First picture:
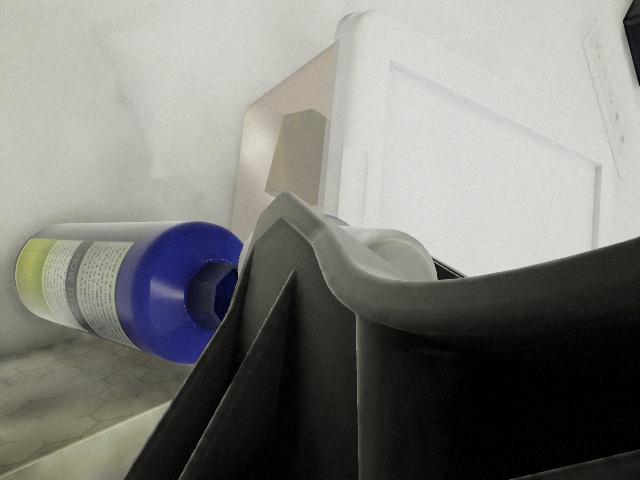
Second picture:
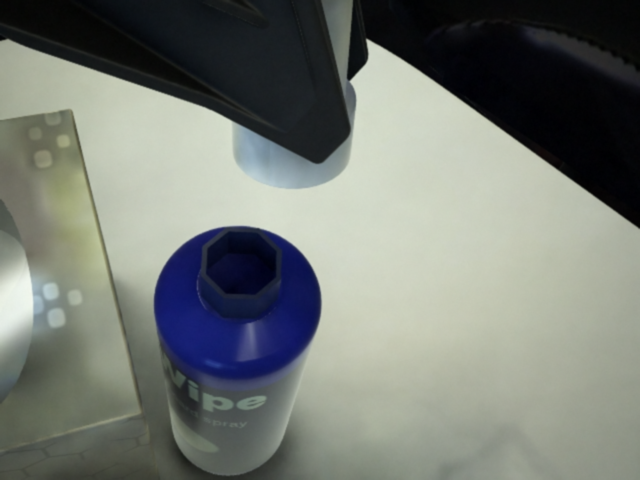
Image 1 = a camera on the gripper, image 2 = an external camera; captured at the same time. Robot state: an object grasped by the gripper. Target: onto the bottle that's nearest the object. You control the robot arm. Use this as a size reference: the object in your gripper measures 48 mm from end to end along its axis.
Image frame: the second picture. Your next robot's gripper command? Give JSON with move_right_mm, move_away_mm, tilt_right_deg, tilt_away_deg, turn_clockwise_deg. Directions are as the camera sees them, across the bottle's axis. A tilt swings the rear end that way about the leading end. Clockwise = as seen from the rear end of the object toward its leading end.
{"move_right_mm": -9.6, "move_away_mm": -13.4, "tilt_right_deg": 4, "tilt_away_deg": -16, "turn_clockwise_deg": 0}
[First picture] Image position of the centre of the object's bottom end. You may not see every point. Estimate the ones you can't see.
(290, 269)
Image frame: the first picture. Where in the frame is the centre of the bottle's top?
(240, 299)
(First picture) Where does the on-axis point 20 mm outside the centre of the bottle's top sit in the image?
(280, 305)
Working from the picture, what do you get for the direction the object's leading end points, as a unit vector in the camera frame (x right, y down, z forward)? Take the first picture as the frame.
[-0.46, -0.04, 0.89]
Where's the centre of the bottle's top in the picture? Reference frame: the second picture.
(241, 262)
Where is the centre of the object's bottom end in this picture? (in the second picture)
(291, 150)
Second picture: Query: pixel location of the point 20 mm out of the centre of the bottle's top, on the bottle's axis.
(244, 227)
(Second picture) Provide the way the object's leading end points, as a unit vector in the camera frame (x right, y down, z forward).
[-0.06, 0.70, 0.71]
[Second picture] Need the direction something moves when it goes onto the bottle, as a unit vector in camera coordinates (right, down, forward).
[-0.12, 0.47, 0.88]
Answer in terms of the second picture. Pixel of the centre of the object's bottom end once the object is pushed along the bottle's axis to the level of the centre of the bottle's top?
(280, 224)
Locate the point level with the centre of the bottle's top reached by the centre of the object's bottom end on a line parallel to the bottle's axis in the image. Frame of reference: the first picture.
(210, 263)
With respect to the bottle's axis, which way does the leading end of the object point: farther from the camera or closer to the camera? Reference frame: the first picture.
Farther
